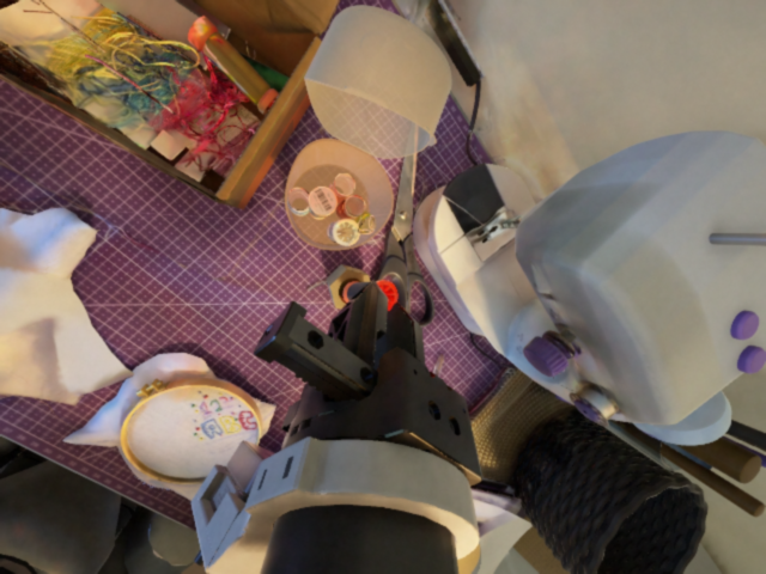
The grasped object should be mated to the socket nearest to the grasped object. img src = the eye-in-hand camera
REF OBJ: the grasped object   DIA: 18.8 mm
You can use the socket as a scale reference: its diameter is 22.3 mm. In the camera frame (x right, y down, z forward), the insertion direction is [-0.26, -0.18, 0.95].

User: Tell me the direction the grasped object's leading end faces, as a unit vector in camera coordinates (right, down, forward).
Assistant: [-0.42, 0.00, 0.91]

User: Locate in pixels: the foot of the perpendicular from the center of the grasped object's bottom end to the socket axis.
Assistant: (354, 294)

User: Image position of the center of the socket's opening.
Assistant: (352, 291)

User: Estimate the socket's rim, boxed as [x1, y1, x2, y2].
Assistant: [338, 278, 365, 305]

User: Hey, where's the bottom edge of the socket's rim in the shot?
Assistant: (352, 305)

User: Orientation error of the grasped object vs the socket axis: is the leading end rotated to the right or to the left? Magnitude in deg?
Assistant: Hard to tell from this view: probably between 33° left and 14° right. I'd look again from closer, or from another side.

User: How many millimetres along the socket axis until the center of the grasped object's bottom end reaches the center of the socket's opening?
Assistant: Unclear from nearly end-on: roughly 0 to 15 mm. A side view would settle it.

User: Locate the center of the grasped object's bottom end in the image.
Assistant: (354, 293)

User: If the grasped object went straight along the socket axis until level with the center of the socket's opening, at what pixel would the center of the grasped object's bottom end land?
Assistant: (352, 291)

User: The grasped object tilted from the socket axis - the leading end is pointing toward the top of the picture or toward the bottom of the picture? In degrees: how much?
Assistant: Unclear from this view: probably between 15° up and 32° down. I'd look again from closer, or from another side.

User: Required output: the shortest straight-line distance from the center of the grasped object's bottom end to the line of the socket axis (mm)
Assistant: 0.4 mm
